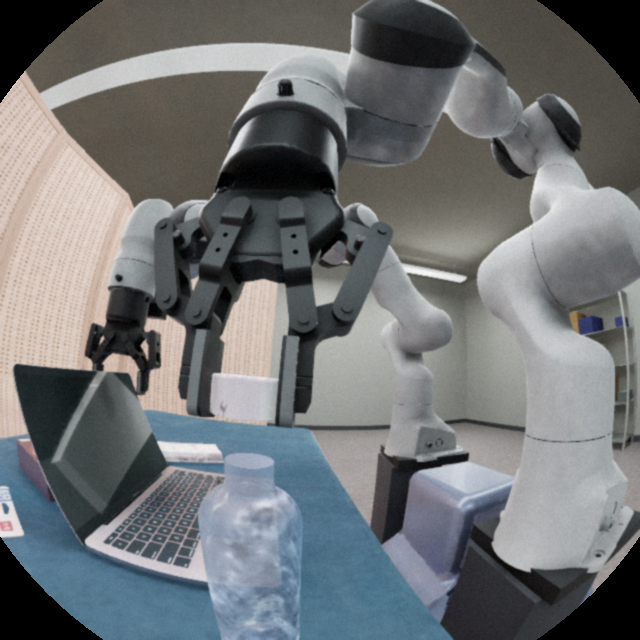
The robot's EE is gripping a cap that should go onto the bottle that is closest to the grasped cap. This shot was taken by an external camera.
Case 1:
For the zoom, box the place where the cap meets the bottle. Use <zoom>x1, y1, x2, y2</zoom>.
<zoom>180, 370, 350, 540</zoom>
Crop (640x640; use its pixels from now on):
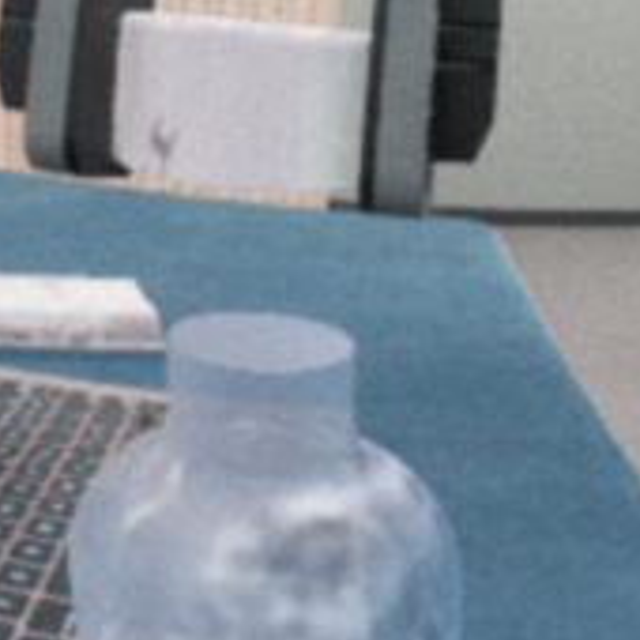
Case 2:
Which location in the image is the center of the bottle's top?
(261, 339)
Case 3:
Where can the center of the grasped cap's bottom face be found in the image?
(245, 166)
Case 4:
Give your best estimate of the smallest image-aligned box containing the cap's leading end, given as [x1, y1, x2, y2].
[112, 143, 378, 194]
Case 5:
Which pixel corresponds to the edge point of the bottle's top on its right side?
(355, 343)
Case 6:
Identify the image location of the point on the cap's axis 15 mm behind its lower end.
(253, 43)
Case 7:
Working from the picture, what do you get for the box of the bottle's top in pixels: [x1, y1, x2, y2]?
[166, 312, 355, 371]
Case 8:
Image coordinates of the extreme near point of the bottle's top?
(261, 371)
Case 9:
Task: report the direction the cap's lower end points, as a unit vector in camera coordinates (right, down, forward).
[-0.07, 0.98, -0.20]
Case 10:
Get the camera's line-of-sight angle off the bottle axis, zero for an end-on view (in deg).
71.2°
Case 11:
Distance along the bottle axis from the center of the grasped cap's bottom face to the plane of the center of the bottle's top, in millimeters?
27.3 mm
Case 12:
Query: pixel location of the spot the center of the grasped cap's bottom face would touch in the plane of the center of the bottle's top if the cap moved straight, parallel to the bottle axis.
(239, 376)
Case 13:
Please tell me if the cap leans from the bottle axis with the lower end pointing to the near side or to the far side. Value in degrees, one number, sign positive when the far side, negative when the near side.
0.7
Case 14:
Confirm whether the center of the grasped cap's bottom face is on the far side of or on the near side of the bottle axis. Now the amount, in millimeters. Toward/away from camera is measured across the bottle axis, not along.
near side, 15.4 mm
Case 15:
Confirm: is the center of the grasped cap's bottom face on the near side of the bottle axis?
yes
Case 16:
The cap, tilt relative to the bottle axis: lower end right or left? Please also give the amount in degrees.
left, 0.4°
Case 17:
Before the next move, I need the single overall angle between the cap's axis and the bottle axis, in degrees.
0.8°
